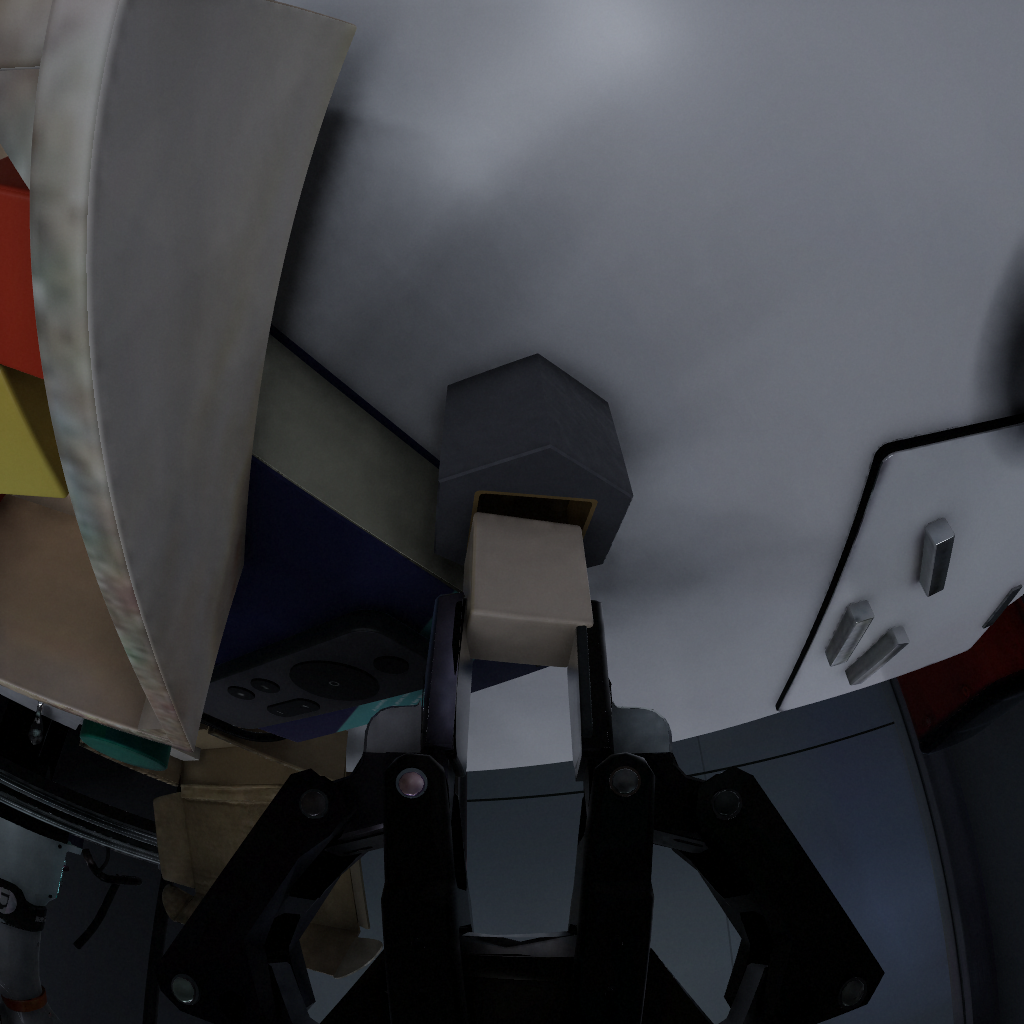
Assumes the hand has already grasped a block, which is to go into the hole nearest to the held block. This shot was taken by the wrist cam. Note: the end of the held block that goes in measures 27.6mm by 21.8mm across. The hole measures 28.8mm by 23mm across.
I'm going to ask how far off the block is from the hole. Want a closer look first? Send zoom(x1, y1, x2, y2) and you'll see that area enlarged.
zoom(400, 410, 650, 660)
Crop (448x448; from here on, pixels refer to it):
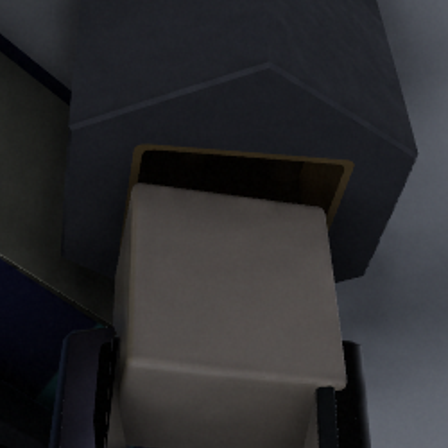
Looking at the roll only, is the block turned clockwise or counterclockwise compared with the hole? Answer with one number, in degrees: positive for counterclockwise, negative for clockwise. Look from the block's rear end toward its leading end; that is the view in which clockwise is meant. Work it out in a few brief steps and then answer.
Across its leading end, its midline runs from (123, 229) to (306, 253)
Matched to the hole, that would run from (123, 231) to (306, 251)
So it's rolled about 2° clockwise
Answer: -2
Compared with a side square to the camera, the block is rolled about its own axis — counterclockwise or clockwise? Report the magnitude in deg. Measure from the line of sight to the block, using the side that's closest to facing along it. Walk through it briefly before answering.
Across its leading end, its midline runs from (123, 229) to (306, 253)
Square to the camera, that would run from (123, 240) to (309, 242)
So it's rolled about 10° clockwise
Answer: clockwise, 10°
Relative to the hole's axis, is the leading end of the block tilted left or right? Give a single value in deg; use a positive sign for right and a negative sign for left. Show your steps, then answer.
Leading end at (216, 241)
20 mm back along its center line: (214, 358)
If it were straight, that would be at (222, 359)
The difference has a component of 8.1 px left
At about 7.59 px/mm, that's 8.1 / 7.59 = 1.1 mm
Its rear end leans asin(1.1 / 20) = 3° that way, so its leading end points right
Answer: 3
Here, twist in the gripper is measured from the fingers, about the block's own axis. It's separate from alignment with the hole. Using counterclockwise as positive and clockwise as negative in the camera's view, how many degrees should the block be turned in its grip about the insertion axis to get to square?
+12°
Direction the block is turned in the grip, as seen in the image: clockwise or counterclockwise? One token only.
clockwise
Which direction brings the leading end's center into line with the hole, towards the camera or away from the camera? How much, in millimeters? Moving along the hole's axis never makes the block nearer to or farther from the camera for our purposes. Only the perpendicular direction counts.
towards, 1.5 mm
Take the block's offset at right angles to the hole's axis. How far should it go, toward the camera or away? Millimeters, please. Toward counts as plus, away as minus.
+1.5 mm
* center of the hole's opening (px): (231, 210)
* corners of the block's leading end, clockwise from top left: (132, 178), (326, 204), (288, 295), (115, 274)
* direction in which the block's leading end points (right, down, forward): [0.02, -0.73, 0.68]
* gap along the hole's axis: 4.3 mm
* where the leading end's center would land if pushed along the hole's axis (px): (214, 218)
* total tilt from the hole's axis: 3°
